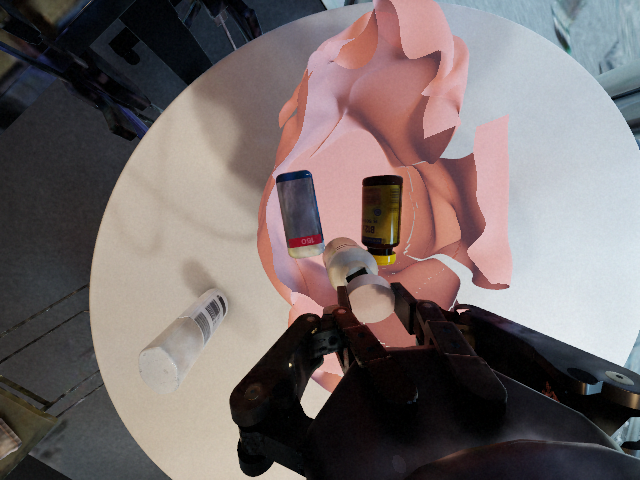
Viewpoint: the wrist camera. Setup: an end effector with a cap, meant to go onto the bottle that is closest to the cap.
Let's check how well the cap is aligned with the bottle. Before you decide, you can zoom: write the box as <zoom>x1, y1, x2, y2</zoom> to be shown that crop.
<zoom>320, 230, 420, 330</zoom>
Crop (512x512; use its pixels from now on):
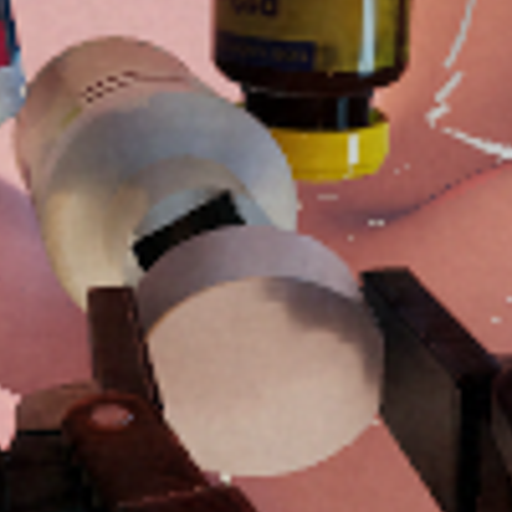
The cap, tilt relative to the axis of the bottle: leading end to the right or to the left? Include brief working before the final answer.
Leading end at (243,326)
10 mm back along its center line: (255,368)
If it were straight, that would be at (264,356)
The difference has a component of 7.1 px to the left
At about 6.38 px/mm, that's 7.1 / 6.38 = 1.1 mm
Its back end leans asin(1.1 / 10) = 6° that way, so its leading end points to the right
=> right
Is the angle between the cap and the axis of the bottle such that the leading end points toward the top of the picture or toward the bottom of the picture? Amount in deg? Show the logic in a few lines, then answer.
Leading end at (243,326)
10 mm back along its center line: (255,368)
If it were straight, that would be at (264,356)
The difference has a component of 12.8 px toward the bottom of the picture
At about 6.04 px/mm, that's 12.8 / 6.04 = 2.1 mm
Its back end leans asin(2.1 / 10) = 12° that way, so its leading end points toward the top of the picture
=> 12° up
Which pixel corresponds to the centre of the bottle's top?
(203,263)
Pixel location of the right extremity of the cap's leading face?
(362,330)
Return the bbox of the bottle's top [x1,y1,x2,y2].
[124, 186, 281, 338]
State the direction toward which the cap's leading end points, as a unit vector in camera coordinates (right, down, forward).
[0.03, -0.39, 0.92]
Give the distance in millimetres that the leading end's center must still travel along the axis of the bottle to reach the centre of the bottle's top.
26.4 mm
